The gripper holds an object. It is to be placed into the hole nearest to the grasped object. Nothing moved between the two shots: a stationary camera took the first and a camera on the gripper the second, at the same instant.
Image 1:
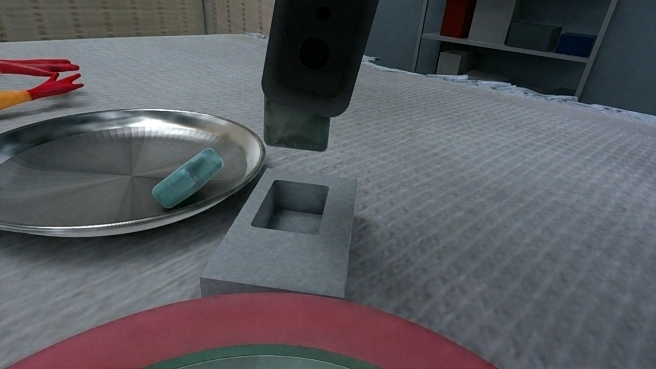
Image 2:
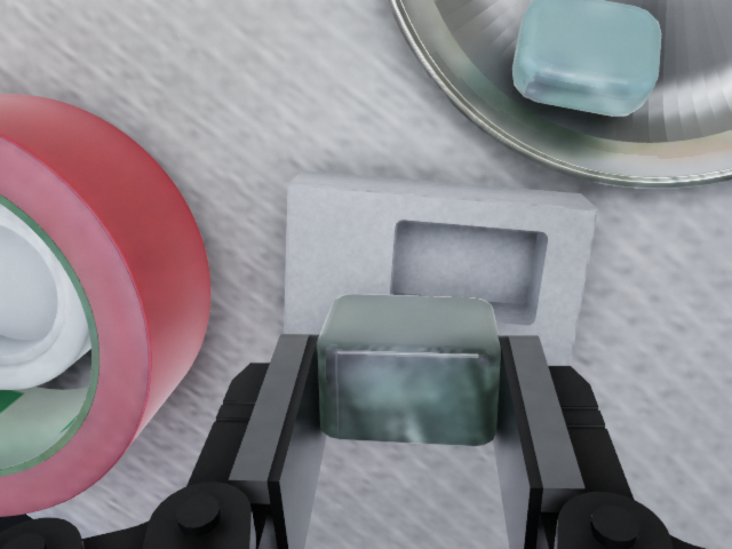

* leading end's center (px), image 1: (300, 134)
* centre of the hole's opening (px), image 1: (293, 204)
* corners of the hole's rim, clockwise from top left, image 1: (274, 179), (329, 186), (317, 235), (249, 226)
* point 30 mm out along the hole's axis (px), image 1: (296, 131)
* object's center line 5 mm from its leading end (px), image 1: (301, 119)
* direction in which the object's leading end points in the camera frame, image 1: [-0.09, 0.88, 0.47]
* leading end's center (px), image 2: (411, 336)
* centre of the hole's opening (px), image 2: (466, 273)
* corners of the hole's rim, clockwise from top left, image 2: (395, 219), (549, 232), (534, 326), (388, 312)
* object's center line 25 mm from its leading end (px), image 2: (406, 398)
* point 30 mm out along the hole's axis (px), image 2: (473, 318)
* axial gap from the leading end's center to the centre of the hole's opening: 33.7 mm
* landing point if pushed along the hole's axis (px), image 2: (416, 282)
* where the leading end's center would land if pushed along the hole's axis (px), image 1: (296, 222)

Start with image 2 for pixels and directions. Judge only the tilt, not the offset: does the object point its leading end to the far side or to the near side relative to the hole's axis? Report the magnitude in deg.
near side, 1 degree

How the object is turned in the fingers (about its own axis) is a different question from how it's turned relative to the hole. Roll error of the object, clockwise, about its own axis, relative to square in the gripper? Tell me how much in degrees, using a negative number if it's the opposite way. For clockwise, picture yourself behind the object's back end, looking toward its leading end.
1

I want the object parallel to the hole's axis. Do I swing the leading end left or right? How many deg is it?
0 degrees

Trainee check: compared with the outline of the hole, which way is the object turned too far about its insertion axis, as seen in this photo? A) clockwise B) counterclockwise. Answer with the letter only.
B

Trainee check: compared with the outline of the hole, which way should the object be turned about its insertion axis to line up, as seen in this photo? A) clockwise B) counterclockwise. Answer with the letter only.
A

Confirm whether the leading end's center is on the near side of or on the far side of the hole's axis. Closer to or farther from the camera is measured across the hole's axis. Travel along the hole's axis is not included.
far side

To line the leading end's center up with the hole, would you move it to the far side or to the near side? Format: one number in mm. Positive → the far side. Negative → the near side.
-1.9

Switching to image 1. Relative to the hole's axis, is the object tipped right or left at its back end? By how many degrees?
right, 1 degree
